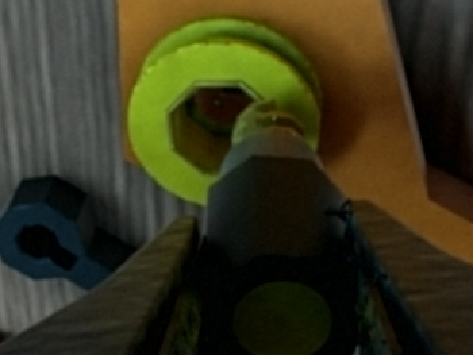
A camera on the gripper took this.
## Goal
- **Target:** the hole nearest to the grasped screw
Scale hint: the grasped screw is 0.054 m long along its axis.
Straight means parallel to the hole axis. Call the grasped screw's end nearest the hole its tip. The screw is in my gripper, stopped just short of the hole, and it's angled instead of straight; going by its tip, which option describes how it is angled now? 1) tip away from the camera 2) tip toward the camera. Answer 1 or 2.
1

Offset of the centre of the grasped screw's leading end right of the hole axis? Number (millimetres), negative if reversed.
7.7

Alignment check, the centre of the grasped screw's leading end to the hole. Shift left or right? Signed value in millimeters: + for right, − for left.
-7.7

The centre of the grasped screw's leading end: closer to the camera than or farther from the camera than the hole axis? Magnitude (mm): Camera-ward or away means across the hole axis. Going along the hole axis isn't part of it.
6.0 mm closer

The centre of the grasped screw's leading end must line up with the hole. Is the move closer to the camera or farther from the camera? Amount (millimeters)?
6.0 mm farther

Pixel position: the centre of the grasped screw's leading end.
(268, 128)

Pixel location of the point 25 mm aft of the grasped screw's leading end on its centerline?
(273, 206)

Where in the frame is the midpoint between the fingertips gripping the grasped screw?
(276, 248)

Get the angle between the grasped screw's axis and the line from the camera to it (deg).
28

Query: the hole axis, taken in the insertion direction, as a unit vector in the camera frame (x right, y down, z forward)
[0.12, -0.50, 0.86]

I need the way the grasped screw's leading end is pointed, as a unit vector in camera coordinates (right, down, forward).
[0.01, -0.46, 0.89]

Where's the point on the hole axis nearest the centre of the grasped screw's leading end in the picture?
(218, 149)

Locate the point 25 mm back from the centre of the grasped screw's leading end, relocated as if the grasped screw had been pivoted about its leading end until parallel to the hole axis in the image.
(255, 212)

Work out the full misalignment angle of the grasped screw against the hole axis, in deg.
7
